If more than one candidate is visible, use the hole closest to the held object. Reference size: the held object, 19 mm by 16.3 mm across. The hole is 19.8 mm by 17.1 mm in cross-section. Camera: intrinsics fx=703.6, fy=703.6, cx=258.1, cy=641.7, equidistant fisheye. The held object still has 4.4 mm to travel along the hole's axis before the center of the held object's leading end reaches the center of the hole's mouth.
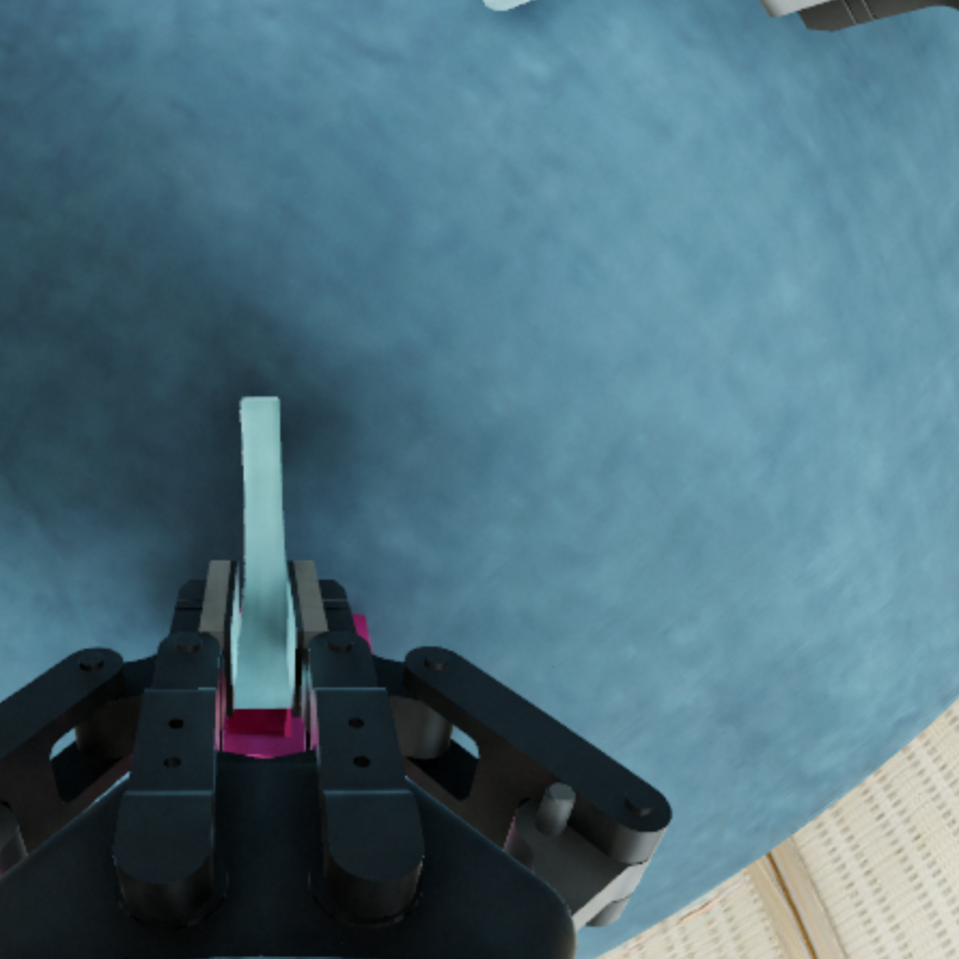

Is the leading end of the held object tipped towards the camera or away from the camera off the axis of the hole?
towards

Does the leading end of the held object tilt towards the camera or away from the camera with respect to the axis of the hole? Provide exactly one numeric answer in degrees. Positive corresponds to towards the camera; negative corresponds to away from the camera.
16

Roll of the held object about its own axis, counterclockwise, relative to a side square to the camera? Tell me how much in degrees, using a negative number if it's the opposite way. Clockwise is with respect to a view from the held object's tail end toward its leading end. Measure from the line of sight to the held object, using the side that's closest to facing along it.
-1

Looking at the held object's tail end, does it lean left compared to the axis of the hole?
yes

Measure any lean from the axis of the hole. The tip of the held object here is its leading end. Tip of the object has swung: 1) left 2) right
2
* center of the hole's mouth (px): (259, 708)
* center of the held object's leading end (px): (258, 691)
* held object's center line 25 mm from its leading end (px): (256, 603)
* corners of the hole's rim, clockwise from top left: (228, 682), (289, 685), (291, 736), (225, 733)
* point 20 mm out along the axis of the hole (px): (264, 651)
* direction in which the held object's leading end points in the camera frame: [0.02, 0.92, 0.39]
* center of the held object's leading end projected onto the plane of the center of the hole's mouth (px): (257, 703)
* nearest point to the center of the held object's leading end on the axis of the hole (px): (260, 696)
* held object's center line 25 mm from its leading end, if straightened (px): (265, 617)
